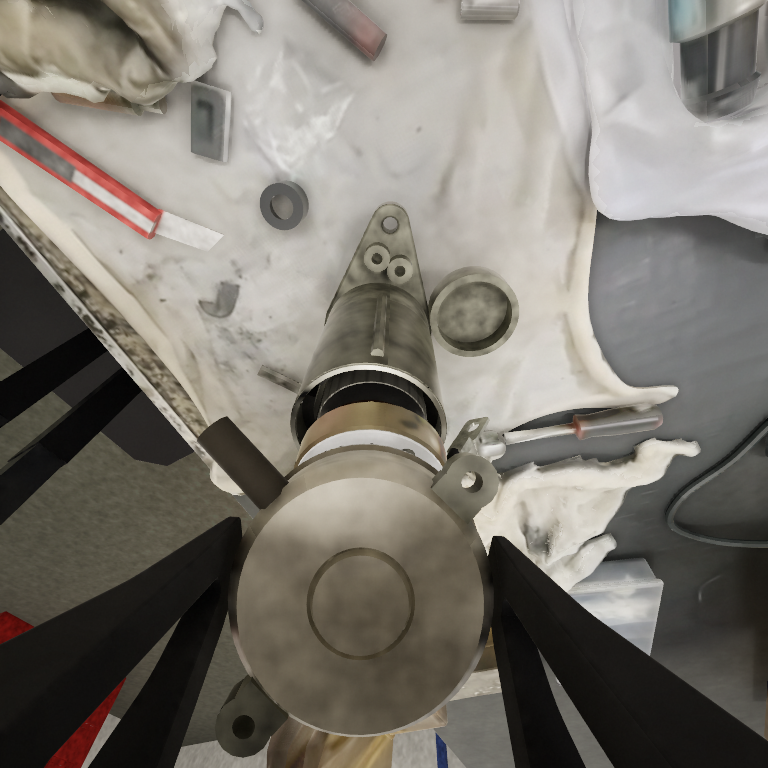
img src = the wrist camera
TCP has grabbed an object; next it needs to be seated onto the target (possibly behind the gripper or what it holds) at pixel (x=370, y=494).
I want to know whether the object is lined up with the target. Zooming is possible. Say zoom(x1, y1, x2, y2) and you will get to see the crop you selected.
zoom(180, 360, 550, 730)
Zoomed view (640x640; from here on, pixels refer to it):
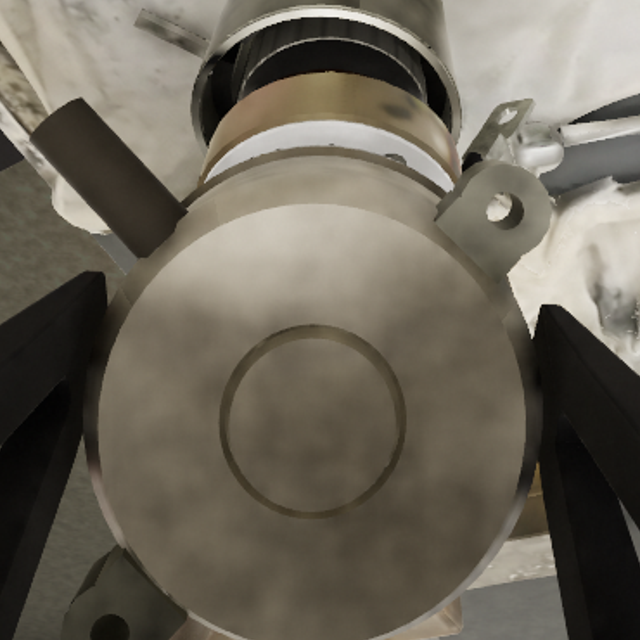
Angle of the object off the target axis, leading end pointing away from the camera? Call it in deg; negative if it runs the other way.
+36
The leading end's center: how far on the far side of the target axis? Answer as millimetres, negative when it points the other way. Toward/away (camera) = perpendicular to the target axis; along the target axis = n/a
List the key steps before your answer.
Leading end at (319, 346), target at (329, 232)
Gap along the axis ≈ 20.7 mm
Pushed straight on, it lands at (327, 252)
Its miss has a component of 19.8 px away from the camera
Scale that way ≈ 3.54 px/mm
Offset = 19.8 / 3.54 = 5.6 mm
Final answer: +5.6
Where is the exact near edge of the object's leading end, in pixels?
(336, 145)
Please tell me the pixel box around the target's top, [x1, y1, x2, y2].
[194, 127, 464, 317]
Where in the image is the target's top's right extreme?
(463, 243)
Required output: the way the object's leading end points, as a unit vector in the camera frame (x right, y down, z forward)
[-0.02, 0.08, 1.00]
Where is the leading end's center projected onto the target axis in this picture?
(321, 326)
